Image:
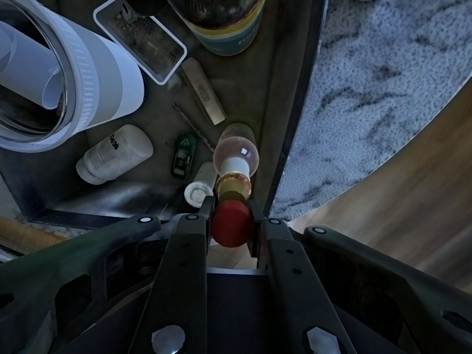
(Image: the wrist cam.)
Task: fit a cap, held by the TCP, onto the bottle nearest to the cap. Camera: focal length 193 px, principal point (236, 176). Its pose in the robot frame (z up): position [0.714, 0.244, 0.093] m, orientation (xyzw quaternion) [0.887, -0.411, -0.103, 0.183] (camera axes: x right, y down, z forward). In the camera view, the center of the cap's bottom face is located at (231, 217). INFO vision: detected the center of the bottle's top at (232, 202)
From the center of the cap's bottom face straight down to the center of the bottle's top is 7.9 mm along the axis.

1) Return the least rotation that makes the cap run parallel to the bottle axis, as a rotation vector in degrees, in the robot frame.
[5, -12, 0]
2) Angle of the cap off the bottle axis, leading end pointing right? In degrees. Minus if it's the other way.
-2
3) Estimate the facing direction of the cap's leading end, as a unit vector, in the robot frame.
[-0.21, -0.09, -0.97]
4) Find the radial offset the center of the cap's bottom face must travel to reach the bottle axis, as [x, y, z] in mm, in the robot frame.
[4.6, 3.7, 0.0]
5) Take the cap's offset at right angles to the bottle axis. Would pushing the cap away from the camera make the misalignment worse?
Yes
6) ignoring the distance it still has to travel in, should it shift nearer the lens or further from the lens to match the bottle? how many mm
nearer the lens, 5.9 mm
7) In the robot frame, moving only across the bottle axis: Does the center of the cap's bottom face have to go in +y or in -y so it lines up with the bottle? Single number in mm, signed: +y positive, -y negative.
3.7
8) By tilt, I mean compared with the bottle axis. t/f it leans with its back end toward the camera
true
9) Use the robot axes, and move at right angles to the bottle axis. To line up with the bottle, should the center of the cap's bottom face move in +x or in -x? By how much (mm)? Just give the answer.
+x, 4.6 mm
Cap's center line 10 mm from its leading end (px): (231, 224)
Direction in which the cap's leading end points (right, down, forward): [-0.03, -0.20, 0.98]
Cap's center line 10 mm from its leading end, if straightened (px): (230, 228)
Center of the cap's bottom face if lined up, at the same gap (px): (231, 209)
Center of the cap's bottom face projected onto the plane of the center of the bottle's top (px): (232, 210)
